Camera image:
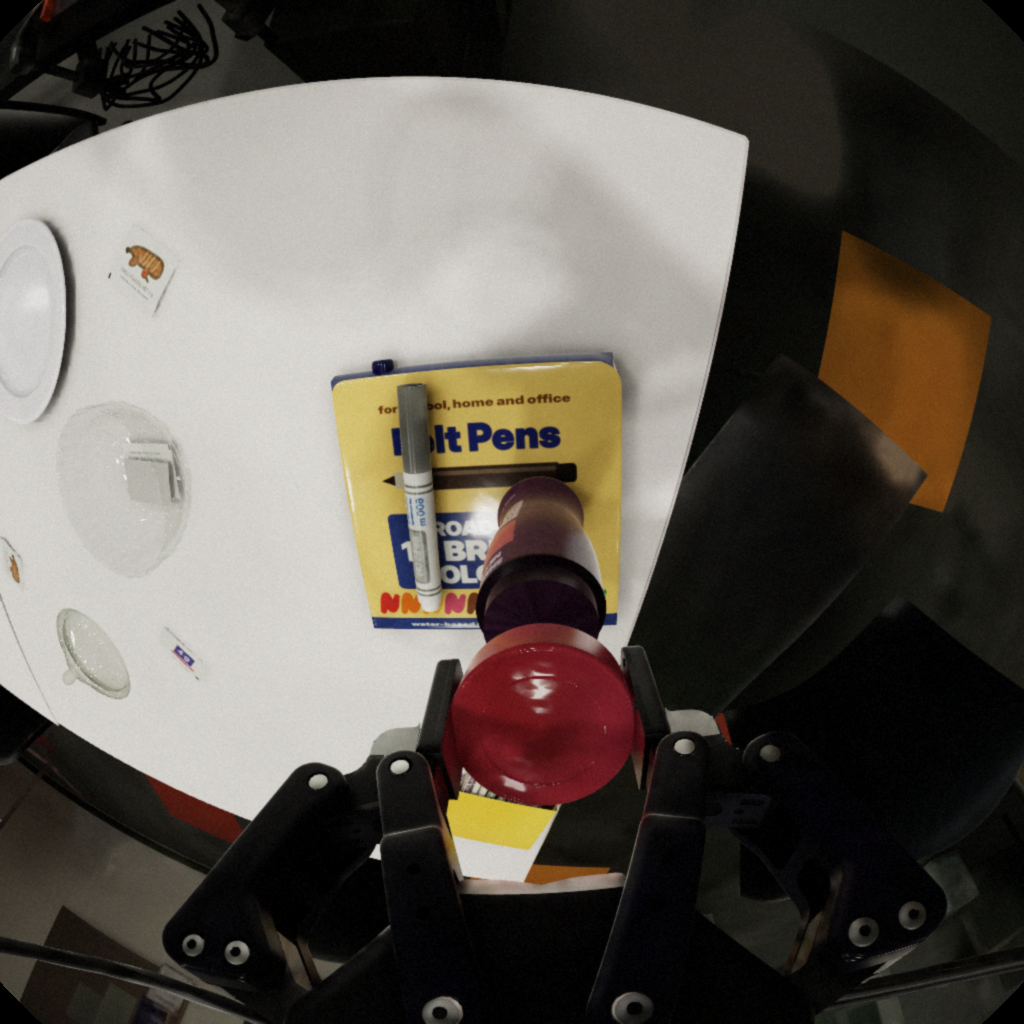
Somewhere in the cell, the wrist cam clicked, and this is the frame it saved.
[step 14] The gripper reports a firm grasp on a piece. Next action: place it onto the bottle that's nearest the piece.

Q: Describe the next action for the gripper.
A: Tilt the piece's rear end 21° farther from the camera, pivoting on its leading end. Shift the piece 0.8 mm left. Then push it straight on.
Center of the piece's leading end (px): [543, 702]
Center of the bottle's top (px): [541, 630]
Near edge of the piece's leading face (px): [544, 622]
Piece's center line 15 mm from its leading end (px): [542, 724]
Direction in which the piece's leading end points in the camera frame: [0.08, -0.02, 1.00]
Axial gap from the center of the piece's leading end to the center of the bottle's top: 36.6 mm
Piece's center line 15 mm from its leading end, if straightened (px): [543, 739]
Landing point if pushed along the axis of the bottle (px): [543, 630]
